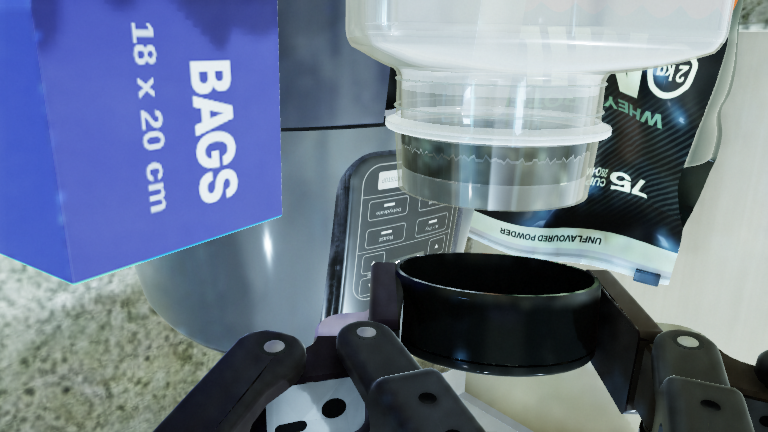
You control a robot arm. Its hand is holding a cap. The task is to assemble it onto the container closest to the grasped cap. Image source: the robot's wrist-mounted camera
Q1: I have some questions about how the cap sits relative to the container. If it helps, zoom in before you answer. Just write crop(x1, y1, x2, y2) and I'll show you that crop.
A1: crop(250, 12, 670, 432)
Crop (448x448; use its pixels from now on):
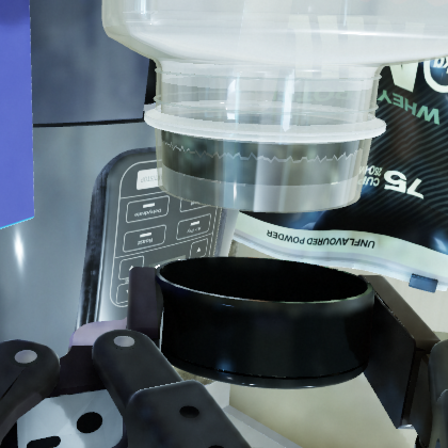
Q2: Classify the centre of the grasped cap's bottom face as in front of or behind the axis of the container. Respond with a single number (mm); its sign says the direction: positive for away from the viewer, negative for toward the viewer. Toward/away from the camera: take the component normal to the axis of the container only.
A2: -0.5
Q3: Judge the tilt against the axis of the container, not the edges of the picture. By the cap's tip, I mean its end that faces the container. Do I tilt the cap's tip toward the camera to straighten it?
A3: Yes.
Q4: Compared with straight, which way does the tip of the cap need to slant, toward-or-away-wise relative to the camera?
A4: Toward the camera
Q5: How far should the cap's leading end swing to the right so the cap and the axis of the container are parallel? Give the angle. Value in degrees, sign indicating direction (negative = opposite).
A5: 1
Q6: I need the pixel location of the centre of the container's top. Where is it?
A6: (256, 186)
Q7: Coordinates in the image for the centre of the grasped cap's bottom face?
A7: (260, 276)
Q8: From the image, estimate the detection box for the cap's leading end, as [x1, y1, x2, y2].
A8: [153, 256, 374, 303]
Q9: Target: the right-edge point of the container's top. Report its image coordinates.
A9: (361, 192)
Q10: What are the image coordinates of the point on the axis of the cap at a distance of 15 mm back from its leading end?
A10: (257, 333)
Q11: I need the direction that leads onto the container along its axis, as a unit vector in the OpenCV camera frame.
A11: [0.02, -0.96, -0.28]
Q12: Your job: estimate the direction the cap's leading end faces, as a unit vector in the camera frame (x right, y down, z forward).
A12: [0.04, -0.99, -0.12]
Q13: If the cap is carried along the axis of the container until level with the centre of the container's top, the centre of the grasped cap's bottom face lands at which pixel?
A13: (267, 187)
